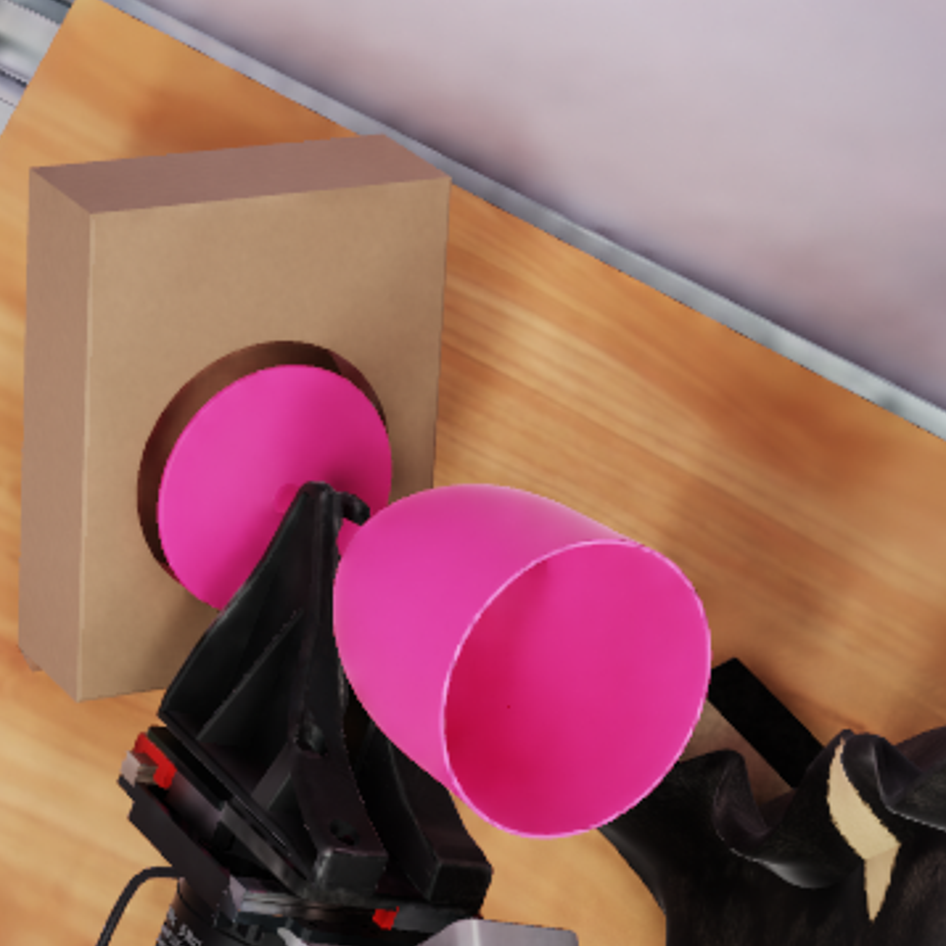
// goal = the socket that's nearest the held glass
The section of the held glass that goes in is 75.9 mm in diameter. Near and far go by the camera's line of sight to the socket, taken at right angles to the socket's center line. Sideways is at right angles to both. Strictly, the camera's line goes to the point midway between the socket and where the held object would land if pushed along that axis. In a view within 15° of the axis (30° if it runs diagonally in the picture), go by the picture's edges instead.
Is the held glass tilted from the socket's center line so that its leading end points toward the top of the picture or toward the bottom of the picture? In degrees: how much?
3° down
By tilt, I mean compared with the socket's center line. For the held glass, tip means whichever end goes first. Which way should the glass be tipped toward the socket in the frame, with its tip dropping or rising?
rising
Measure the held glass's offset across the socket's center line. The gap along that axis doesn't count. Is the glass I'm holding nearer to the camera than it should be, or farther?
It's farther than it should be.
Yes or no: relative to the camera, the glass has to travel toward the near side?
Yes
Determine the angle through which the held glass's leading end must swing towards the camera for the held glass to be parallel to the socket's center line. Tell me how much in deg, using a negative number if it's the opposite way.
-1
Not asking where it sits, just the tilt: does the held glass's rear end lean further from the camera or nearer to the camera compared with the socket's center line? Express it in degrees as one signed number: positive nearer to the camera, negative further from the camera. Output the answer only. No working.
-1
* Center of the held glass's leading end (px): [274, 490]
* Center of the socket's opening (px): [264, 473]
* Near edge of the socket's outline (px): [172, 398]
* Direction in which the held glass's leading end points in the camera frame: [-0.53, -0.31, 0.79]
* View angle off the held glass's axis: 35°
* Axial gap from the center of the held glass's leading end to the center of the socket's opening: 4.5 mm
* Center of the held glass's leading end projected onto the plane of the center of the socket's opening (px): [267, 484]
